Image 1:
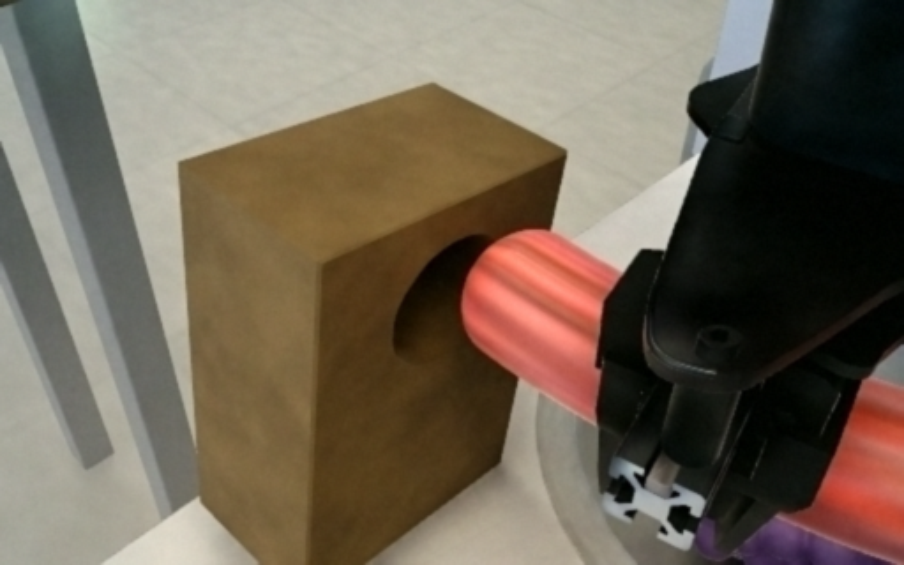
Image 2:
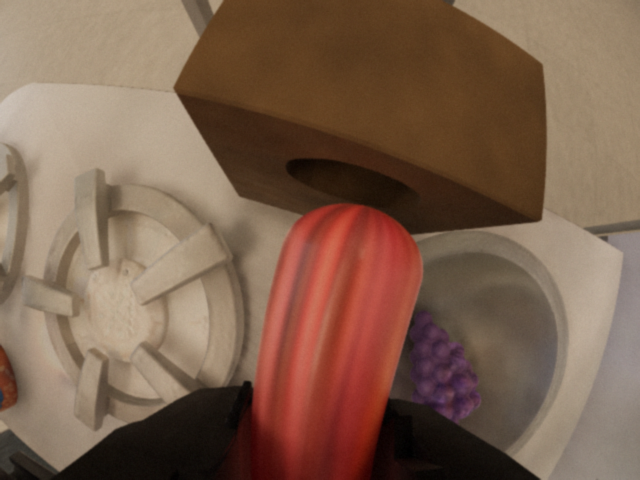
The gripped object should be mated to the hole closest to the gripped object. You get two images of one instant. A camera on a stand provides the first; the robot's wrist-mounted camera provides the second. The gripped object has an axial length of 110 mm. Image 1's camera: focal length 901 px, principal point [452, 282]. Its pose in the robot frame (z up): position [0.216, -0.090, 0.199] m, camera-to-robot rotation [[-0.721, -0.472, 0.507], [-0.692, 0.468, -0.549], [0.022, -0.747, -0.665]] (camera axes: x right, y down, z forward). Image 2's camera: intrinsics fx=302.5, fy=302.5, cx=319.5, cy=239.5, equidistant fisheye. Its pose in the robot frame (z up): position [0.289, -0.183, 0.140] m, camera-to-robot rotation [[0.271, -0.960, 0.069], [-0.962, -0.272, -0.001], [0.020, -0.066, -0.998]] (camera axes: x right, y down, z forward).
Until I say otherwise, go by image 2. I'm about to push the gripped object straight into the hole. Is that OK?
No. Swing the gripped object's rear end 12.7 deg left, pivoting on its leading end. Shift the gripped object 10.2 mm farther from the camera. Then push it straight in.
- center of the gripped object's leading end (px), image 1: [472, 278]
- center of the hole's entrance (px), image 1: [448, 300]
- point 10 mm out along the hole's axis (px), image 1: [485, 325]
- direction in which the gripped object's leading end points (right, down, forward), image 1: [-0.86, -0.37, 0.36]
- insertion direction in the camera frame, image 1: [-0.72, -0.47, 0.51]
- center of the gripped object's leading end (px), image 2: [348, 204]
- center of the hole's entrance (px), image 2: [352, 186]
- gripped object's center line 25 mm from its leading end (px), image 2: [341, 339]
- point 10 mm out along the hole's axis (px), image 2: [340, 229]
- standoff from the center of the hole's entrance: 6.3 mm
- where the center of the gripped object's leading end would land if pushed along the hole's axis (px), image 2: [357, 173]
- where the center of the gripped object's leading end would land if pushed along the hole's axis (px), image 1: [448, 262]
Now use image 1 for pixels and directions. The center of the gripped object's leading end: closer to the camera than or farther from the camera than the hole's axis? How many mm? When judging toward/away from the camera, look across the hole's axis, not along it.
8.1 mm closer
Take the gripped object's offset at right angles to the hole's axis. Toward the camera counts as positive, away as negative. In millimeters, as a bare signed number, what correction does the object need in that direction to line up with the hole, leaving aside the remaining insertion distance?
-8.1
